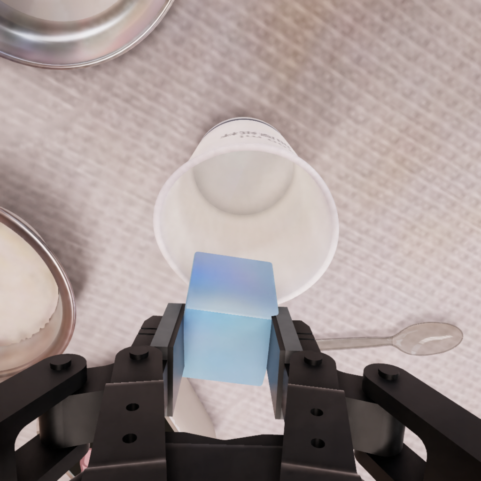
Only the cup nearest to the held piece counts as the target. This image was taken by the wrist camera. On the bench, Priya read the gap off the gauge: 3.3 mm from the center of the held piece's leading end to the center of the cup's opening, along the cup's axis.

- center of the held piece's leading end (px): (228, 287)
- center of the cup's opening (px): (245, 235)
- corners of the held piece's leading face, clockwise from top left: (195, 249), (272, 261), (258, 321), (186, 311)
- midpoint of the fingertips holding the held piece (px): (226, 337)
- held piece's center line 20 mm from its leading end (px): (227, 317)
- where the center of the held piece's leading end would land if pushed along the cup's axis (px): (228, 283)
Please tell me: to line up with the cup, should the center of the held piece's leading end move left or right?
right
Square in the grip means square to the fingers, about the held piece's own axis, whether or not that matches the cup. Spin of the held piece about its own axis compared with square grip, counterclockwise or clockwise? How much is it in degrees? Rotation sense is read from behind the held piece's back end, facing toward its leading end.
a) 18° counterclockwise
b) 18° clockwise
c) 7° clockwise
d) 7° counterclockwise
c
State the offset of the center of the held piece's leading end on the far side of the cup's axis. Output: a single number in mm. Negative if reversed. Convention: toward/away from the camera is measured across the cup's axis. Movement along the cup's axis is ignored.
+23.3
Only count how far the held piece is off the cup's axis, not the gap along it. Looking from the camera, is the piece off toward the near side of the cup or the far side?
Far side
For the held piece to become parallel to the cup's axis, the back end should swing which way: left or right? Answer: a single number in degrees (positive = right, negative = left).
+1
